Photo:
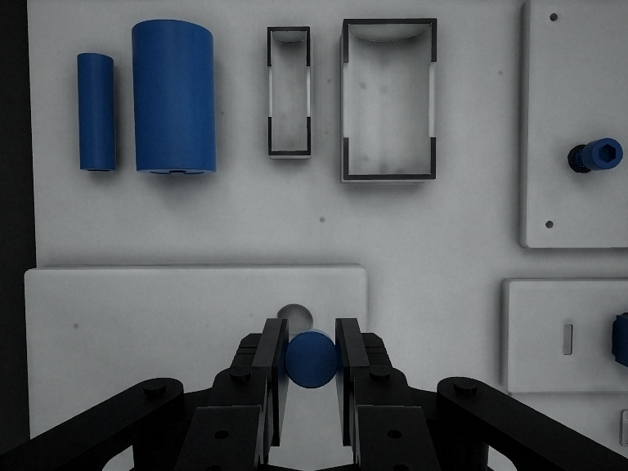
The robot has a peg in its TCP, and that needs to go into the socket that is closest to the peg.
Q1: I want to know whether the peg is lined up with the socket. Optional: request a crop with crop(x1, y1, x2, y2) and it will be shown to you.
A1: crop(220, 261, 430, 471)
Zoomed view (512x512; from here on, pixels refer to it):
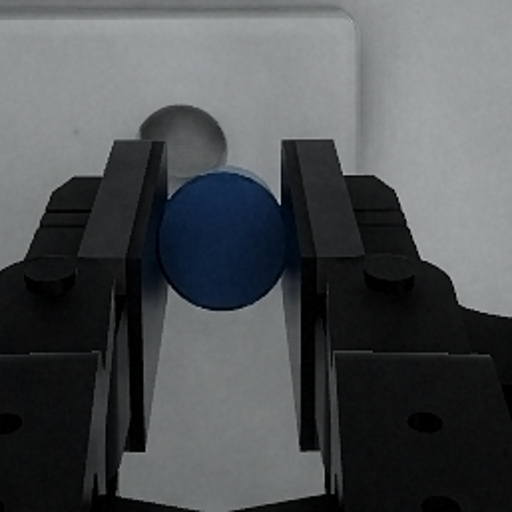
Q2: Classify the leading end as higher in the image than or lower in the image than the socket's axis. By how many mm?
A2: lower, 4.7 mm
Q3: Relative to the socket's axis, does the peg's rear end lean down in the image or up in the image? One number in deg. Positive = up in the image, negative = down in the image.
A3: 13
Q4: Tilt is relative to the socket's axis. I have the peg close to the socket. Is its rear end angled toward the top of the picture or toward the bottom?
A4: Top
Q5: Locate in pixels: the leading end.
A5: [228, 216]
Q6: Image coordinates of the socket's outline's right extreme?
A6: [227, 151]
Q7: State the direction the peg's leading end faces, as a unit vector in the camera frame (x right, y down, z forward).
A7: [0.01, 0.18, 0.98]
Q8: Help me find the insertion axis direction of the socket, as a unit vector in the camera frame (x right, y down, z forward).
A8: [0.01, -0.05, 1.00]
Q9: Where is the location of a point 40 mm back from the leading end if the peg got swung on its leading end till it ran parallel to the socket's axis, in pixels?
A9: [226, 309]
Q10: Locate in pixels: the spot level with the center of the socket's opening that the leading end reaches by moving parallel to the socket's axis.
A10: [229, 177]
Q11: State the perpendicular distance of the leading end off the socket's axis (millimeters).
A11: 10.0 mm
